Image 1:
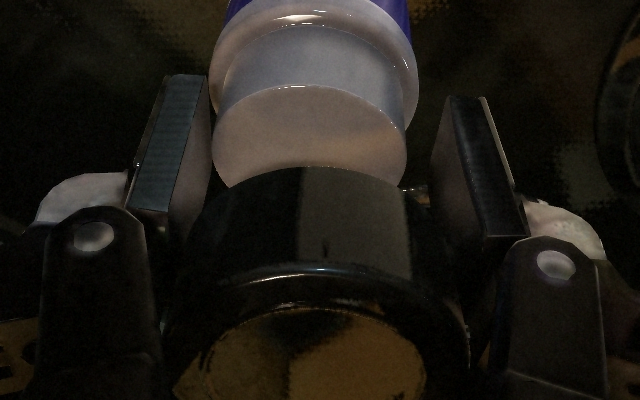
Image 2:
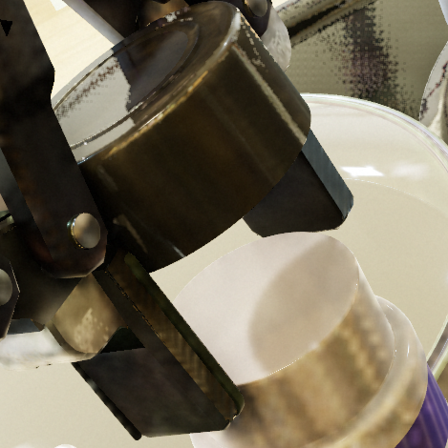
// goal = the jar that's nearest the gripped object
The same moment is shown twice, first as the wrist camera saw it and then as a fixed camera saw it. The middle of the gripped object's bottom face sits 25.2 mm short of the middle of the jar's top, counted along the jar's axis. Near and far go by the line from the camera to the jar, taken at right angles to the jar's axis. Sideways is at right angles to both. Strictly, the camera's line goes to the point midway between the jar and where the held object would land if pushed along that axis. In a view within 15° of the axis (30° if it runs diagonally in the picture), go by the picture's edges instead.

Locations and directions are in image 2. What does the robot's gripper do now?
Swing the gripped object's back end 8.4 degrees right and 8.8 degrees towards the camera, pivoting on its leading end. Shift the gripped object 1.6 mm left and 2.0 mm towards the camera. Then push it straight on.

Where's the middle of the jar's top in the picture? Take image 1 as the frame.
(308, 162)

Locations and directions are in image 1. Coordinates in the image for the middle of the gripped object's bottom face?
(316, 272)

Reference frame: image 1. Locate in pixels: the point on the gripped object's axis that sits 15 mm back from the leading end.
(314, 345)

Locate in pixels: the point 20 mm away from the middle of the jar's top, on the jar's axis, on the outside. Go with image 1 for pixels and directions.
(302, 247)

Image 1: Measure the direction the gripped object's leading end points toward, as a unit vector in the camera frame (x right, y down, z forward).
[0.01, -0.62, 0.78]

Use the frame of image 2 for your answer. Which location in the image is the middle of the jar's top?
(256, 304)

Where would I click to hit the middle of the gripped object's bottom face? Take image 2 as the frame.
(198, 185)

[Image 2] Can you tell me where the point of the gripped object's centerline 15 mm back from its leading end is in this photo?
(141, 114)

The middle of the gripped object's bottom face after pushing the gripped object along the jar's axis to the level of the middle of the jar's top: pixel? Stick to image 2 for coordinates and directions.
(260, 294)

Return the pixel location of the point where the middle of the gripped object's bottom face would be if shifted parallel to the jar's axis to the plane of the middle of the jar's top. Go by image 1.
(321, 163)
